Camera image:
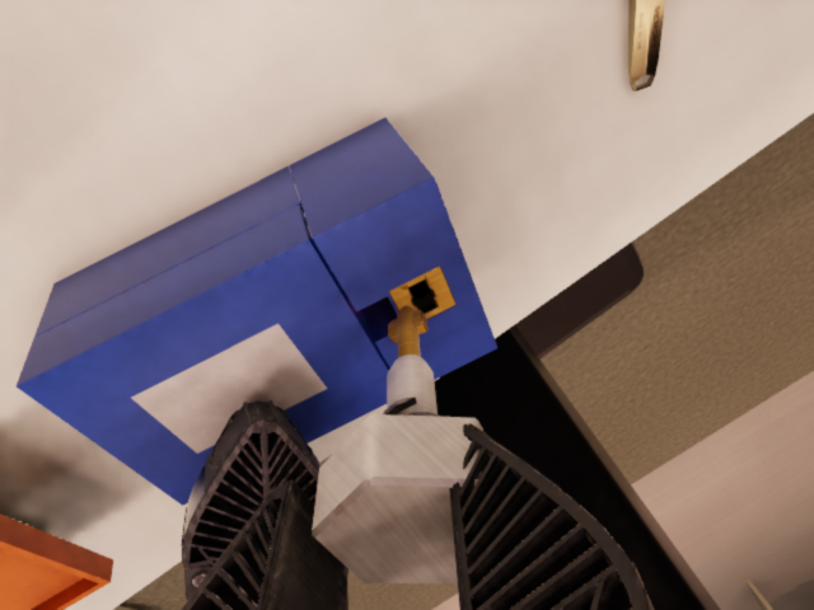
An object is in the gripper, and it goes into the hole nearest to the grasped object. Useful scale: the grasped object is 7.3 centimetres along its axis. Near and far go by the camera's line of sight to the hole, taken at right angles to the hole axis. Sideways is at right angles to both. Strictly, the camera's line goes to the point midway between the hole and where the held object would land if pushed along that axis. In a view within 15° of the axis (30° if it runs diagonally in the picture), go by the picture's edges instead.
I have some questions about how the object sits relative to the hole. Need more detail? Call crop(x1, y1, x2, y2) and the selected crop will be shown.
crop(330, 250, 500, 420)
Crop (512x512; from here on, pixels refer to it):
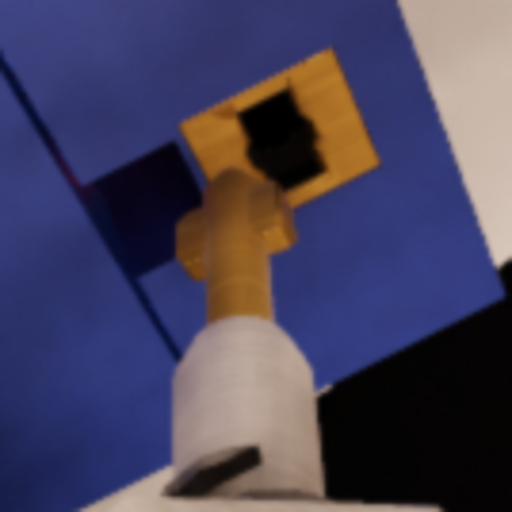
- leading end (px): [232, 178]
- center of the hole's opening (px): [283, 145]
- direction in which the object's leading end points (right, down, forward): [-0.03, -0.60, 0.80]
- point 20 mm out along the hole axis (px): [347, 264]
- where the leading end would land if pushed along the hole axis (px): [205, 122]

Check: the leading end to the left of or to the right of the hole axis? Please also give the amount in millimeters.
left, 6 mm

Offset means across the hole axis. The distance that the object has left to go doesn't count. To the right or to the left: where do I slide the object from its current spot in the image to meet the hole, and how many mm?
To the right, 6 mm

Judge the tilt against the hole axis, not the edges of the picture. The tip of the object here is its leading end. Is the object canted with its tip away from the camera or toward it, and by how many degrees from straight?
Tip away from the camera, 6.5°

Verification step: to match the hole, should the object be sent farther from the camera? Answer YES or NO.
YES
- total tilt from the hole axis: 15.1°
